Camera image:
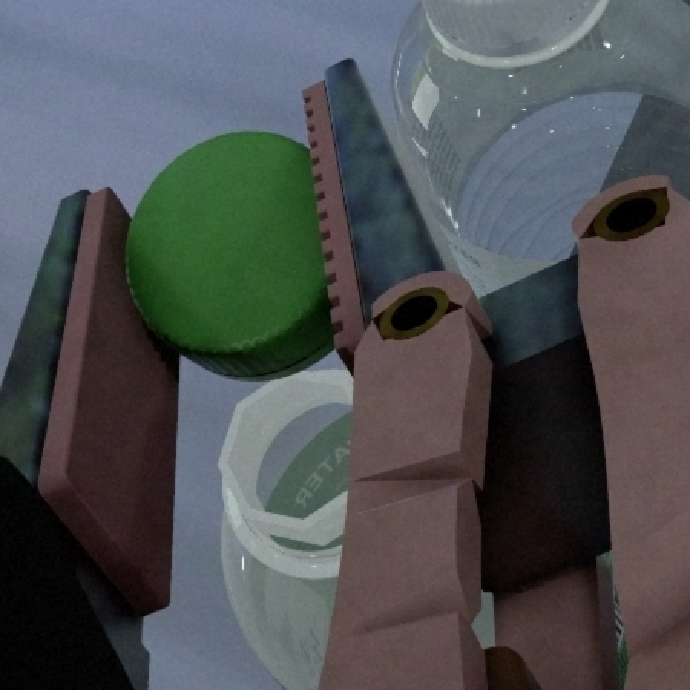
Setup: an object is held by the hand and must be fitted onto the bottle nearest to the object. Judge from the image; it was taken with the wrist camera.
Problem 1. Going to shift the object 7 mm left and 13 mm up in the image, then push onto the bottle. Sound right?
Not yet. That move goes the wrong way. Tilt the object's tail end 7° up in the image, pivoting on its leading end. Shift the object 7 mm left and 13 mm down in the image. Then guide it straight on.
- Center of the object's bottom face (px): (265, 268)
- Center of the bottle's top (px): (296, 446)
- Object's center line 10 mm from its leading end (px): (234, 241)
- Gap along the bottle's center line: 29 mm
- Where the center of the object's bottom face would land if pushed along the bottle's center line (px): (340, 356)
